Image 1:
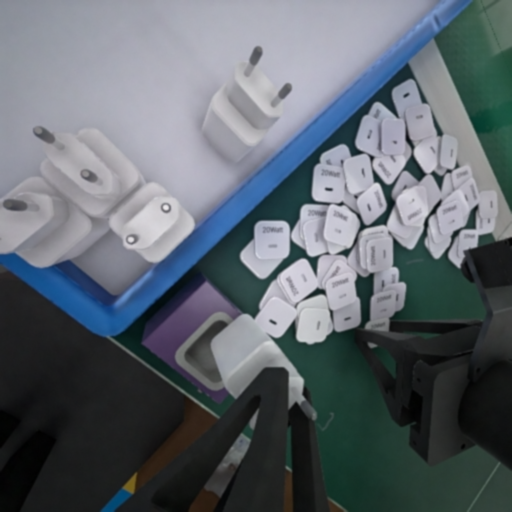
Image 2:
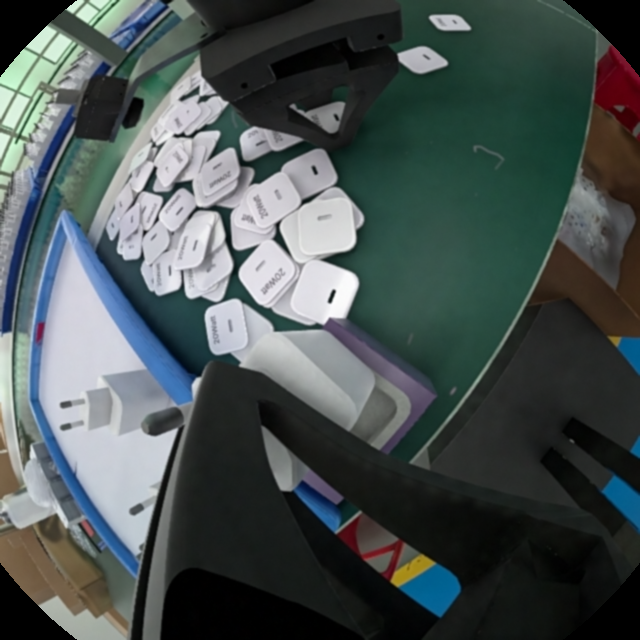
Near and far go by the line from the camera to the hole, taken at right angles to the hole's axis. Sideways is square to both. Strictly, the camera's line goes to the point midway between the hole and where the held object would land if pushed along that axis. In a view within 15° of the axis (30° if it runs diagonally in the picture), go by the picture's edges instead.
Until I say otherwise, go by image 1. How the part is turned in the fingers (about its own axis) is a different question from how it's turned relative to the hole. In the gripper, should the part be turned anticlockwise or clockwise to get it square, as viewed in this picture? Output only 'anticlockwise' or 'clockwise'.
anticlockwise
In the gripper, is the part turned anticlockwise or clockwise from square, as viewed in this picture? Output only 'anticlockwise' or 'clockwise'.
clockwise
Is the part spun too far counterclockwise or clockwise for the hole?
Clockwise
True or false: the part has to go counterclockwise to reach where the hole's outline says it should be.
True.
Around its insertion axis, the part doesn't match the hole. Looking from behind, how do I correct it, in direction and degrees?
Counter-clockwise by 6°
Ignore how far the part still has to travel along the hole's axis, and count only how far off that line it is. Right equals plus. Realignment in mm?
-15.8 mm
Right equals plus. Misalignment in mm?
15.8 mm
